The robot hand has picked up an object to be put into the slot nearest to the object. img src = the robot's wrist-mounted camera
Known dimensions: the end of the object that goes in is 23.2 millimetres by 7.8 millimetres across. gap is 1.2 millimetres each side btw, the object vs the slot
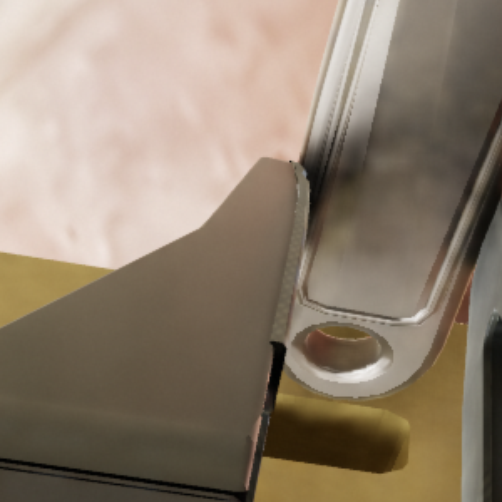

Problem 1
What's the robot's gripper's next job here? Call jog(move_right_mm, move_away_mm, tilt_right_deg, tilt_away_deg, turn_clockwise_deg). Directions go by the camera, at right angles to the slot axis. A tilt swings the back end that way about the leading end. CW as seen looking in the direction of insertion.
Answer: jog(0.0, -2.3, 0, -7, -1)
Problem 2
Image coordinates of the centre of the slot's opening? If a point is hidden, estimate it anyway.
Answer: [321, 432]
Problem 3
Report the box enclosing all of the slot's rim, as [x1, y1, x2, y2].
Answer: [231, 391, 410, 473]
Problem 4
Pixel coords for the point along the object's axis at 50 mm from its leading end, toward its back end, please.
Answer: [416, 130]
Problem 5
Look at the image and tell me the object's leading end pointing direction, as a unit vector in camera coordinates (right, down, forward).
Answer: [-0.18, 0.59, 0.79]
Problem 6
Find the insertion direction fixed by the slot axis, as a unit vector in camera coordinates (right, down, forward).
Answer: [-0.14, 0.48, 0.86]
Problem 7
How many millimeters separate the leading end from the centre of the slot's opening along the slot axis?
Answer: 11.2 mm
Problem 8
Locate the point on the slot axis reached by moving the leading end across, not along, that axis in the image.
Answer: [332, 398]
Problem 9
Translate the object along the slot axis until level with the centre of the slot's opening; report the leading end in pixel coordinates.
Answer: [325, 418]
